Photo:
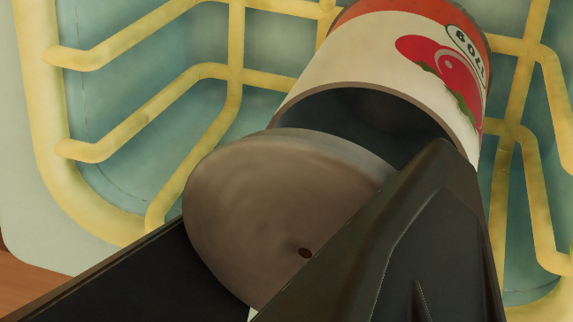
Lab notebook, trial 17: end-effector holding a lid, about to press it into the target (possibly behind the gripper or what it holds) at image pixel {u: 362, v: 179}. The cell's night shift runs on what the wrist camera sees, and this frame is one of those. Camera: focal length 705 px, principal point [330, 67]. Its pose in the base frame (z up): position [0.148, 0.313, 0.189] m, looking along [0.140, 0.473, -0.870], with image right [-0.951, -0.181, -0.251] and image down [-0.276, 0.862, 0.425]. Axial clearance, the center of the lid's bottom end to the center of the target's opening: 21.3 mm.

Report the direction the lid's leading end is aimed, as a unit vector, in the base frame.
[-0.04, -0.16, -0.99]
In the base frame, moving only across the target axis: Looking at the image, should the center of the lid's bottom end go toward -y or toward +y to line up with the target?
+y
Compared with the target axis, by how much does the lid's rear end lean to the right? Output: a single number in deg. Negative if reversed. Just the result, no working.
-1
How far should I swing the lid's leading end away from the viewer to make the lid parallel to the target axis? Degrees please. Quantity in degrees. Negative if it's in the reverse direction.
9
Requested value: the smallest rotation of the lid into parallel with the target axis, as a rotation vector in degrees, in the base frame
[9, -2, 0]
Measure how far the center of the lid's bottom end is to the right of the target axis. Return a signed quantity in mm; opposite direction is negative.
-4
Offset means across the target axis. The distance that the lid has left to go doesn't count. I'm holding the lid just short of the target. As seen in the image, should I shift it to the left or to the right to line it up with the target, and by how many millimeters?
To the right, 4 mm
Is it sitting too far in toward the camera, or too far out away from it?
Too far in toward the camera
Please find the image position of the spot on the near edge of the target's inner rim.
[397, 95]
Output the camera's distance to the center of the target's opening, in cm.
14.4 cm
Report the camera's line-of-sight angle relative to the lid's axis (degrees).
50
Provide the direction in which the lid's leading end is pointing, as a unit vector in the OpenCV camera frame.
[0.31, -0.55, 0.78]
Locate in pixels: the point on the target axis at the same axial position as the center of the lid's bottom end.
[337, 247]
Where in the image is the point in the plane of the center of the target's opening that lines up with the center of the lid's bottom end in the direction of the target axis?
[348, 155]
